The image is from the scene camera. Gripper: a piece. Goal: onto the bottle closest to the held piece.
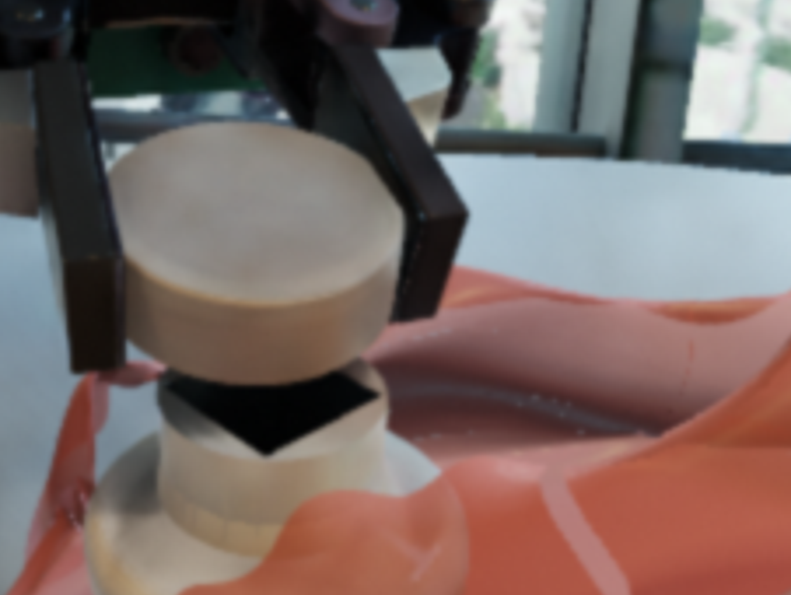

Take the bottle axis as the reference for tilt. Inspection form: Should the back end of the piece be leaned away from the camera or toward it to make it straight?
The back end should be leaned 12° away from the camera.
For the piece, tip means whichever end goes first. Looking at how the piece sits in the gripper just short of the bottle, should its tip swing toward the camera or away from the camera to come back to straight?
Its tip should swing 12° toward the camera.
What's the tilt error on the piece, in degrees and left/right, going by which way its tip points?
3° left
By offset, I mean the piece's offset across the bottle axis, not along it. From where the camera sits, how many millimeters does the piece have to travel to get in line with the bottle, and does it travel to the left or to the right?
3 mm, to the right
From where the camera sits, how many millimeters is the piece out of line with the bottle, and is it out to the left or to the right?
3 mm, to the left
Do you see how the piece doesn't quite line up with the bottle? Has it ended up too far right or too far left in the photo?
It's ended up too far left.
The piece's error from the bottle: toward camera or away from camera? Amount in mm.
Away from camera, 6 mm.
